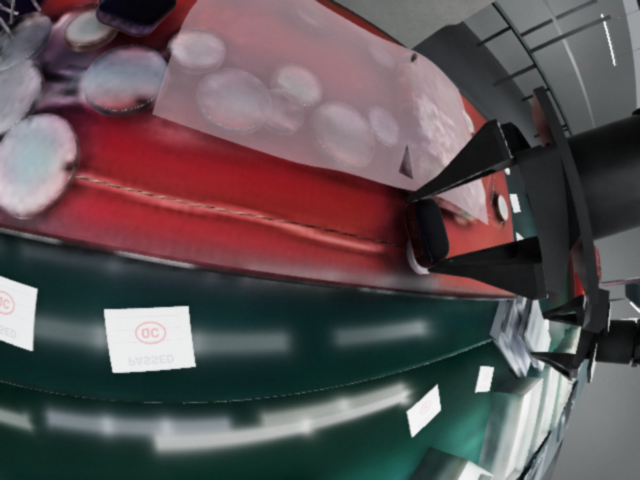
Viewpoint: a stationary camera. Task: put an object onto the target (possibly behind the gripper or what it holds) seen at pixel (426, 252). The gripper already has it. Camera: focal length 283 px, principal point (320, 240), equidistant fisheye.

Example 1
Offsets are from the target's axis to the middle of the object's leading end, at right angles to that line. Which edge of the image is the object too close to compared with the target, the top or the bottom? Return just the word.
top

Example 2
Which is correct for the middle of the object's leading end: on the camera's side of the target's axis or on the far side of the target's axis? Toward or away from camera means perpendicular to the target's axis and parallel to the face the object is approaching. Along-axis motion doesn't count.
Camera's side

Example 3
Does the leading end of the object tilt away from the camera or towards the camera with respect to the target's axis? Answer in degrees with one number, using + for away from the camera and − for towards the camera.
-7

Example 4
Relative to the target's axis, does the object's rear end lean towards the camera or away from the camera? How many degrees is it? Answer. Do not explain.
7° away
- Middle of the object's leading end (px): (420, 233)
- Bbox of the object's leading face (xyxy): [398, 201, 438, 269]
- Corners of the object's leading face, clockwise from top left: (398, 208), (423, 201), (438, 254), (415, 269)
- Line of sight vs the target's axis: 54°
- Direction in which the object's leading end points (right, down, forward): [-0.63, 0.18, 0.76]
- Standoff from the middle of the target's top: 0.39 cm
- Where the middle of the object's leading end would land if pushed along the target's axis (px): (416, 234)
